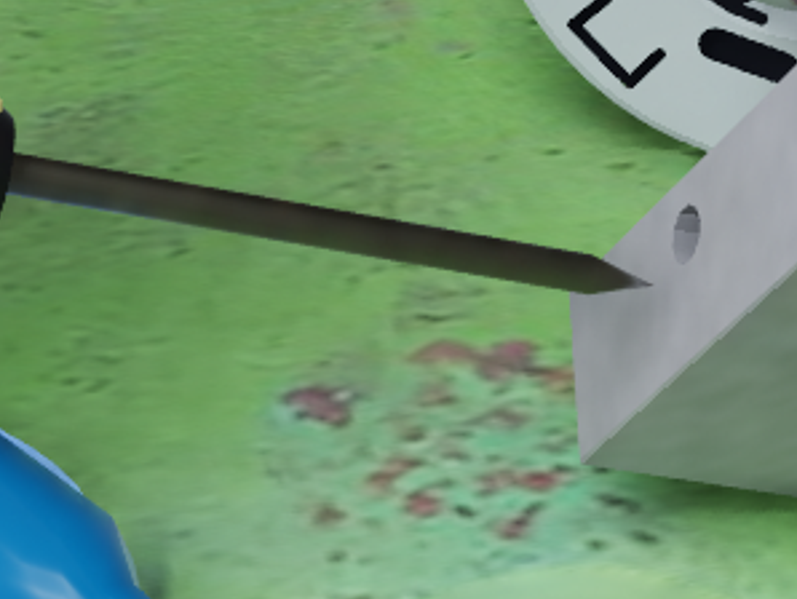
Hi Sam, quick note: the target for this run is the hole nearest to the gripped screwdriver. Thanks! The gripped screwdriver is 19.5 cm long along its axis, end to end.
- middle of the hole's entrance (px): (686, 234)
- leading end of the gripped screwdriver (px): (654, 285)
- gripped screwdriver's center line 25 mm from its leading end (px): (492, 257)
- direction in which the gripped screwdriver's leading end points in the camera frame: [0.95, 0.17, 0.26]
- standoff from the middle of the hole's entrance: 4.7 mm
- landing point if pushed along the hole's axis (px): (683, 290)
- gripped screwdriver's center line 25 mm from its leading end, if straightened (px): (497, 259)
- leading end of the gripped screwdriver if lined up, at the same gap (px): (657, 229)
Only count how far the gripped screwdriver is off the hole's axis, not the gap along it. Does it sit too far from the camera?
No.
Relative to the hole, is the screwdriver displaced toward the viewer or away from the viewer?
Toward the viewer
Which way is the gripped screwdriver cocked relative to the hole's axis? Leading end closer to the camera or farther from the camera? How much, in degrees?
6° closer
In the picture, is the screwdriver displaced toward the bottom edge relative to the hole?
Yes
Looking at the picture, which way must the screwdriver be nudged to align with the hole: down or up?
Up
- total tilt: 6°
